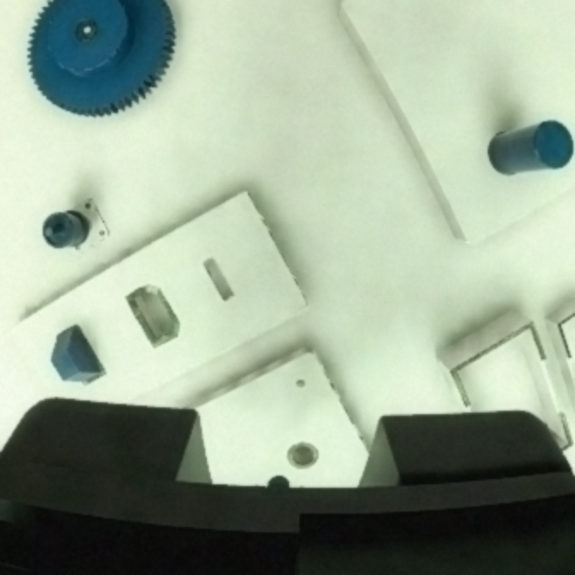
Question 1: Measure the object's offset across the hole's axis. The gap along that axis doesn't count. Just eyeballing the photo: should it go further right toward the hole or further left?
It should go further right.
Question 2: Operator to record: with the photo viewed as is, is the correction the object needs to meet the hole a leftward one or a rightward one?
Rightward
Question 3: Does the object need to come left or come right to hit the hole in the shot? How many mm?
Right, 10 mm
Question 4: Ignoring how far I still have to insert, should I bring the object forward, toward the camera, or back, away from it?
I should bring it back.
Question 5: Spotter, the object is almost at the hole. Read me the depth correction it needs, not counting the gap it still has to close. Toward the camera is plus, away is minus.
-4 mm
